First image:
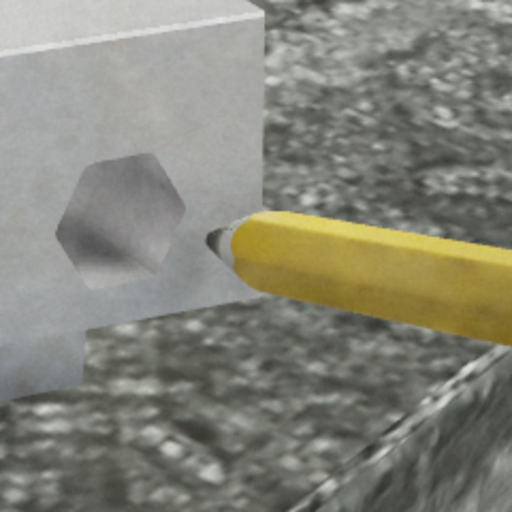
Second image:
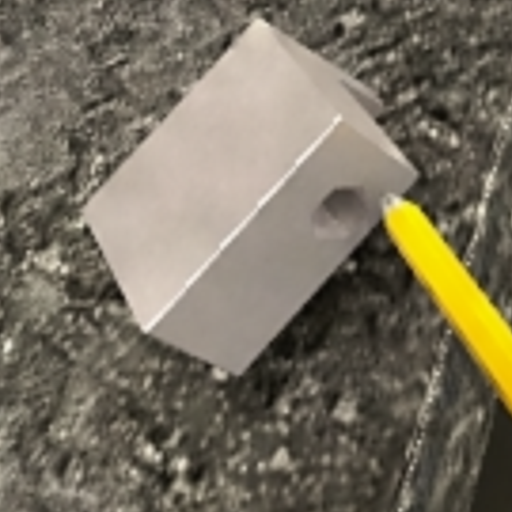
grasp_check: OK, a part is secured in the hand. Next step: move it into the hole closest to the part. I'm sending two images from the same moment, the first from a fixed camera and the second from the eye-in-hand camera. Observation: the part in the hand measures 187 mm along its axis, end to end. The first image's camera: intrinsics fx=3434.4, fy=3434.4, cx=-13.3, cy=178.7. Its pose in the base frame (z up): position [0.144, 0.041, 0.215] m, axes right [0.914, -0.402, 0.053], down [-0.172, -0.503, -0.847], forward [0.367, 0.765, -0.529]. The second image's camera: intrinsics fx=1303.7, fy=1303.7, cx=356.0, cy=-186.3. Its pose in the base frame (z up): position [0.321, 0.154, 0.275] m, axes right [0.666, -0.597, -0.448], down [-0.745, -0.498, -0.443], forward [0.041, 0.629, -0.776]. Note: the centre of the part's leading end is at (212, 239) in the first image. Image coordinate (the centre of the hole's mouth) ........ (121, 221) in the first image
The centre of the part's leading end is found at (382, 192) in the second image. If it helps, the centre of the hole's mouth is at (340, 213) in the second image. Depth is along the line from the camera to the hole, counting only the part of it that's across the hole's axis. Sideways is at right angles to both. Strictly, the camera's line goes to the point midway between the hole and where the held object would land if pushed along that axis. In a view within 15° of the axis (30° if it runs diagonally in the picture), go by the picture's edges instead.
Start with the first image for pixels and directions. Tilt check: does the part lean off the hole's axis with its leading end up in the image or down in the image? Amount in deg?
11 degrees down
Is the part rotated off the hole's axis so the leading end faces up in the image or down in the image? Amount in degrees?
11 degrees down
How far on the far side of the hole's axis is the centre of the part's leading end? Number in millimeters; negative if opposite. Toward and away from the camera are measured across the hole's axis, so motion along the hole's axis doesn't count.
8.1
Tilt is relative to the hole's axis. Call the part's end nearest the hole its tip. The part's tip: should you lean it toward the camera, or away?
toward
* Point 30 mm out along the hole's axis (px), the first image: (275, 332)
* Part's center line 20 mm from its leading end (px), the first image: (316, 260)
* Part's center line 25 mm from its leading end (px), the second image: (433, 263)
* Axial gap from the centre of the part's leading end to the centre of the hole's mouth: 2.1 mm
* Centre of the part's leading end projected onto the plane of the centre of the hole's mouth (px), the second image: (377, 185)
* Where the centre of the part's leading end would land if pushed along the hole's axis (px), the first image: (202, 232)
